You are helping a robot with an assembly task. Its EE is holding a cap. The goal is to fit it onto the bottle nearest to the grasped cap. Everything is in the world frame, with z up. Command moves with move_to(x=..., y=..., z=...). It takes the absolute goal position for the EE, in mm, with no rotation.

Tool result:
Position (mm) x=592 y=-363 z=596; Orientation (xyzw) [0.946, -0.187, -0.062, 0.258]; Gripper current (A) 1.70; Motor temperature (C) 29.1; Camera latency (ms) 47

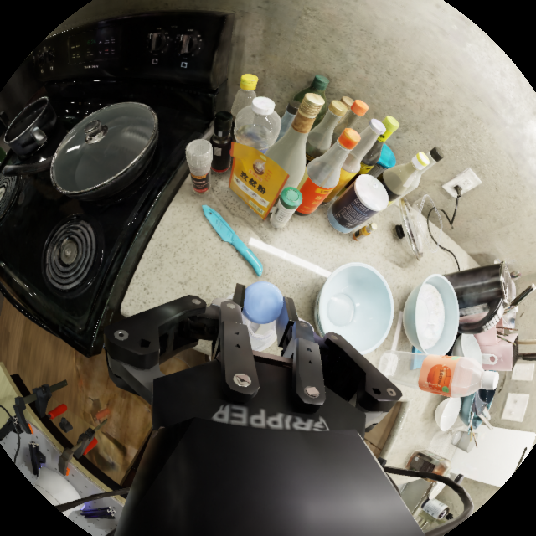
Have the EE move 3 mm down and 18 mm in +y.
move_to(x=592, y=-345, z=593)
